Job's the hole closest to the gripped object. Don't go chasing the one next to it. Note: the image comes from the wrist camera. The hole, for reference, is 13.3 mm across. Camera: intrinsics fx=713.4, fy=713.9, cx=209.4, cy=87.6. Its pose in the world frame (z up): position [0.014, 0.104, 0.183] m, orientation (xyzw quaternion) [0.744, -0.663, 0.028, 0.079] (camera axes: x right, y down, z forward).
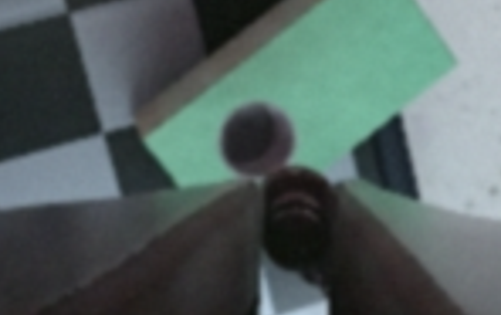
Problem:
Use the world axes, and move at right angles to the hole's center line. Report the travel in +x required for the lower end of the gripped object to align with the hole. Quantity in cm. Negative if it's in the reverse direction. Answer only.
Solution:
+0.53
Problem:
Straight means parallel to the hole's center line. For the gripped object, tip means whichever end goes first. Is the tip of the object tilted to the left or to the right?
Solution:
The tip is tilted to the right.
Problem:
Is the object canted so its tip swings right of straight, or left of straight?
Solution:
Right
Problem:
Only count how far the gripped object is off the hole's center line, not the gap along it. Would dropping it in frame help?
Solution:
No
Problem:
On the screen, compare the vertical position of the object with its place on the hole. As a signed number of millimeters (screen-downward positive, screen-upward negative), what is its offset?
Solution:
+5.3 mm
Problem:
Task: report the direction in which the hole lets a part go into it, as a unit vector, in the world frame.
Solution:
[0.00, 0.00, -1.00]
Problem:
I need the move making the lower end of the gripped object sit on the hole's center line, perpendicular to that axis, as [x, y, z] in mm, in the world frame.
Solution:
[5.3, 0.3, 0.0]
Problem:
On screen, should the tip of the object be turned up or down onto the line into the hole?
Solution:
up
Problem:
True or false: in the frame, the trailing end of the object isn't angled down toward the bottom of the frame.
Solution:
True
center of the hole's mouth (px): (257, 141)
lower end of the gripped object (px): (295, 206)
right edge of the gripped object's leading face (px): (338, 207)
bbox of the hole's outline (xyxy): [221, 104, 293, 177]
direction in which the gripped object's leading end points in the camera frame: [0.12, -0.04, 0.99]
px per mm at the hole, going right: 5.4
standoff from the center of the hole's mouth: 2.69 cm
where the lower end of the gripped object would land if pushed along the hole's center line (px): (255, 170)
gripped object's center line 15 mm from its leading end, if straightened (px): (327, 236)
